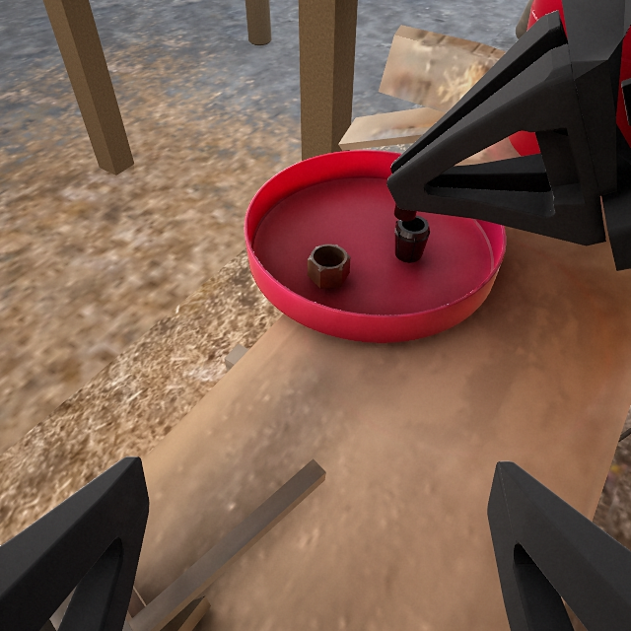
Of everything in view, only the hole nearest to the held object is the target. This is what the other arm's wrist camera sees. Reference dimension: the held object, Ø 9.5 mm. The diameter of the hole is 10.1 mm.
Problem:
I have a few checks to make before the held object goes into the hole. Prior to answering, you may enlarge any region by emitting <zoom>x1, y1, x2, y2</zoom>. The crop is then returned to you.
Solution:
<zoom>340, 170, 440, 270</zoom>
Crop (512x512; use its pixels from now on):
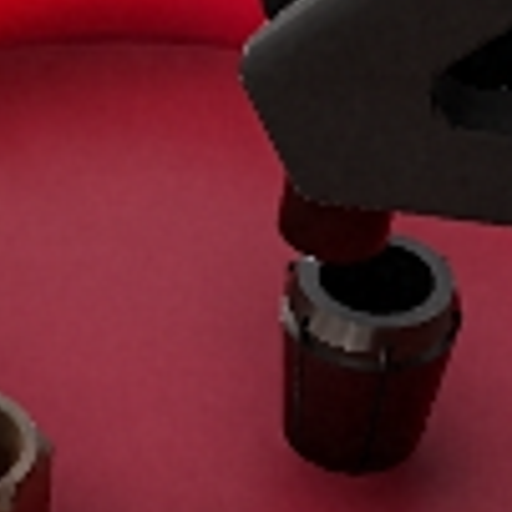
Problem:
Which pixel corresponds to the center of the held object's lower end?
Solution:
(331, 231)
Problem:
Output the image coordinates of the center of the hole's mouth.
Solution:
(376, 278)
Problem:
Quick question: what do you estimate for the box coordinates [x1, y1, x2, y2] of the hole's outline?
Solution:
[318, 242, 434, 315]
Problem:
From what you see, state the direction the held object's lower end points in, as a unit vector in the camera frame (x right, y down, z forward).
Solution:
[-0.06, 0.66, 0.75]
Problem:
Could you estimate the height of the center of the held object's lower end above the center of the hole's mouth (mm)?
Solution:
6.3
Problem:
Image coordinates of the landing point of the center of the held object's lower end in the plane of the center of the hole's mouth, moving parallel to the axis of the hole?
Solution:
(323, 288)
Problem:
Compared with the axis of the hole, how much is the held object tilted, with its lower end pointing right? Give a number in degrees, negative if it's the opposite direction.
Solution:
-3
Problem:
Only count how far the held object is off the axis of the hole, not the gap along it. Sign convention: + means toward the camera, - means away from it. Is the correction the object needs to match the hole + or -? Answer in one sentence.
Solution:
The correction is -.
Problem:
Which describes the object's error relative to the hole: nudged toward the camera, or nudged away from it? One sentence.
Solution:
It's nudged toward the camera.
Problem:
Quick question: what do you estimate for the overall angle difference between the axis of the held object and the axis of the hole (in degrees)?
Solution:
3
